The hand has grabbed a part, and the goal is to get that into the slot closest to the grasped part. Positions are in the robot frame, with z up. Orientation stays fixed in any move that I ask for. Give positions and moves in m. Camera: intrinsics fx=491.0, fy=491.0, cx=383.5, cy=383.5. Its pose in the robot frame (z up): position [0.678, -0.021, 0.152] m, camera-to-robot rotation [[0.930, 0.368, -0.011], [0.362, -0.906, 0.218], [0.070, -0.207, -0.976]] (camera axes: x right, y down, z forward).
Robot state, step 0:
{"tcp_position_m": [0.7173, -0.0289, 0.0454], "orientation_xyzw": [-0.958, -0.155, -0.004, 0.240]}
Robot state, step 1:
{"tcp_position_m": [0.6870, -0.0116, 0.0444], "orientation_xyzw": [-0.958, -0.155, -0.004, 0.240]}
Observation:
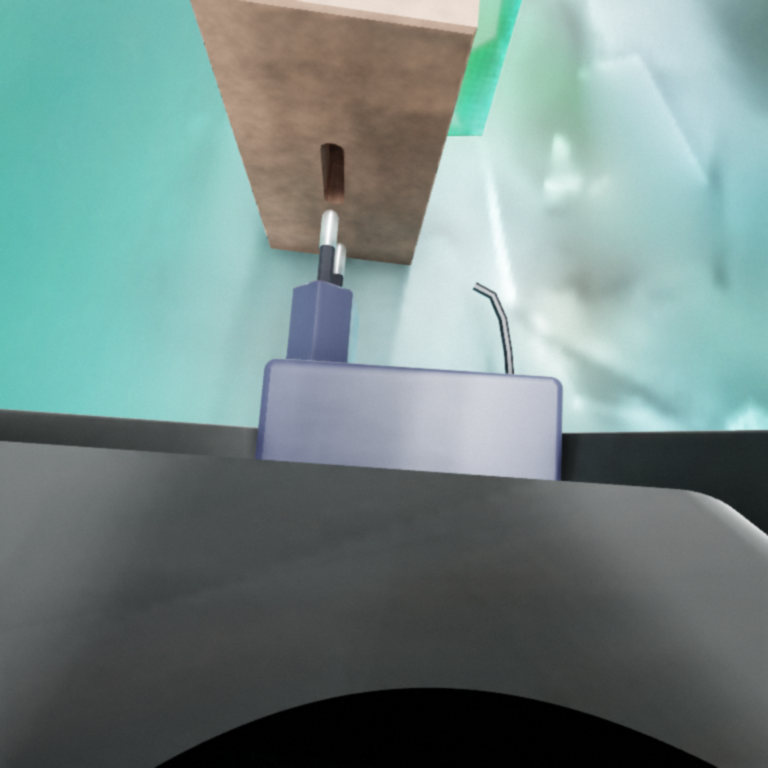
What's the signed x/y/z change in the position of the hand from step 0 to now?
[-0.0303, 0.0173, -0.0010]
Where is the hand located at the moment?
[0.6870, -0.0116, 0.0444]
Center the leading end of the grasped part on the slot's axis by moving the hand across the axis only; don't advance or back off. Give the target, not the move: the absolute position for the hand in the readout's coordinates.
[0.6853, -0.0121, 0.0486]
